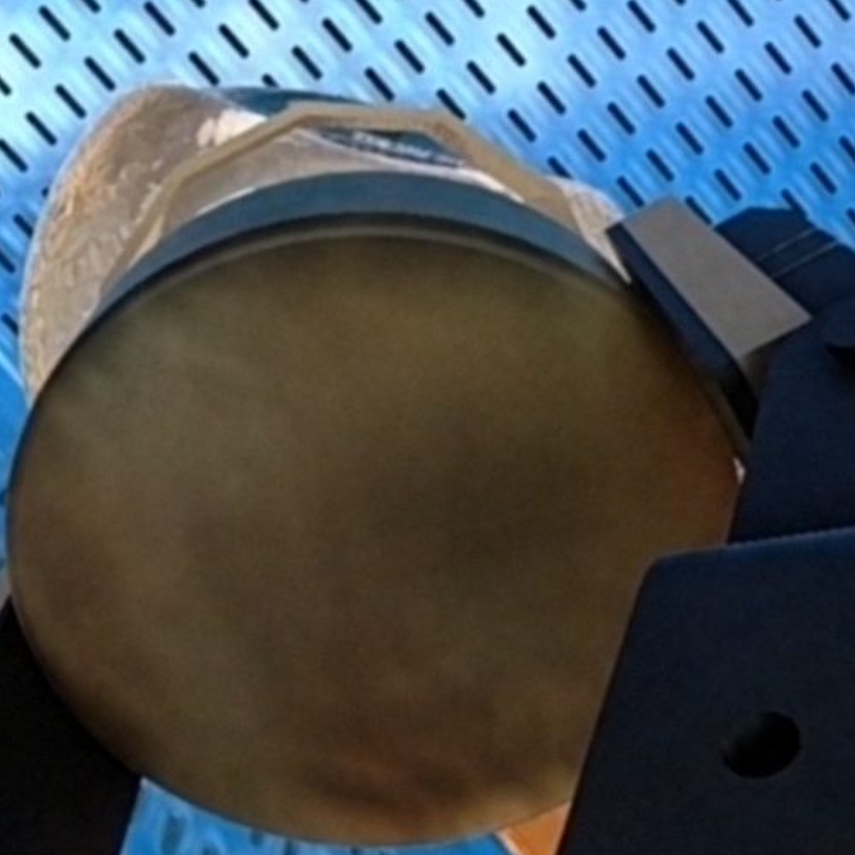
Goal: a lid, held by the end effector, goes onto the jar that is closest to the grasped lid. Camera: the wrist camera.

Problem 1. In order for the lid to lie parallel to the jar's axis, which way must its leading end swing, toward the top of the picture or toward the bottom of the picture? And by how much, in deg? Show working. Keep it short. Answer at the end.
Leading end at (370, 480)
10 mm back along its center line: (370, 532)
If it were straight, that would be at (380, 507)
The difference has a component of 26.2 px toward the bottom of the picture
At about 10.29 px/mm, that's 26.2 / 10.29 = 2.5 mm
Its tail end leans asin(2.5 / 10) = 14° that way, so its leading end points toward the top of the picture
Final answer: Down, 14 degrees
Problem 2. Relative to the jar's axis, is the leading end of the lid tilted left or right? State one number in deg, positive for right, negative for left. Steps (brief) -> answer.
Leading end at (370, 480)
10 mm back along its center line: (370, 532)
If it were straight, that would be at (380, 507)
The difference has a component of 9.5 px left
At about 10.56 px/mm, that's 9.5 / 10.56 = 0.9 mm
Its tail end leans asin(0.9 / 10) = 5° that way, so its leading end points right
Final answer: 5
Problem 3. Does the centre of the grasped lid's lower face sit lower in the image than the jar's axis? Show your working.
Leading end at (370, 480), jar at (358, 369)
Gap along the axis ≈ 8.8 mm
Pushed straight on, it lands at (363, 460)
Its miss has a component of 91.2 px toward the bottom of the picture
Scale that way ≈ 8.85 px/mm
Offset = 91.2 / 8.85 = 10.3 mm
Final answer: Yes
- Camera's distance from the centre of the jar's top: 11.6 cm
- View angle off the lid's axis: 29 degrees
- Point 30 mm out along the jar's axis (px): (387, 424)
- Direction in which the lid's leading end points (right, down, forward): [0.03, -0.38, 0.93]
